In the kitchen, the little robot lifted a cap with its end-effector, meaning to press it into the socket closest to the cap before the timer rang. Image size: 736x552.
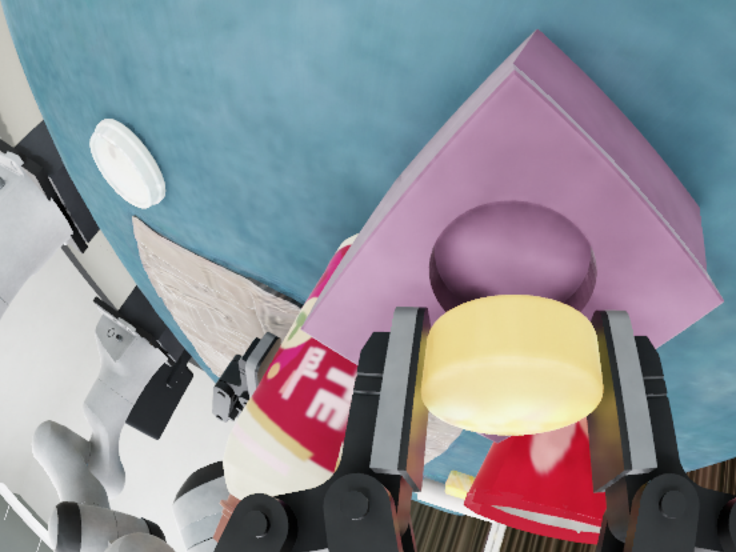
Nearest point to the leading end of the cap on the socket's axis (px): (513, 327)
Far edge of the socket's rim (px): (513, 340)
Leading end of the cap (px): (513, 340)
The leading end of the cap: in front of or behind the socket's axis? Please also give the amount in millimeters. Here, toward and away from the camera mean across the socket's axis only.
Behind, 4.0 mm
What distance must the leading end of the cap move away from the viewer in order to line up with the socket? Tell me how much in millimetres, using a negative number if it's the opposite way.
-4.0
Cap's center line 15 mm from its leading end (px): (514, 400)
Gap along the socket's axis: 19.5 mm
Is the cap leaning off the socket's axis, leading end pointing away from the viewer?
No
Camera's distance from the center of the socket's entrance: 10.8 cm
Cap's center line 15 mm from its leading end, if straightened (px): (513, 391)
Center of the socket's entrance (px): (513, 277)
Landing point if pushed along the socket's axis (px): (512, 290)
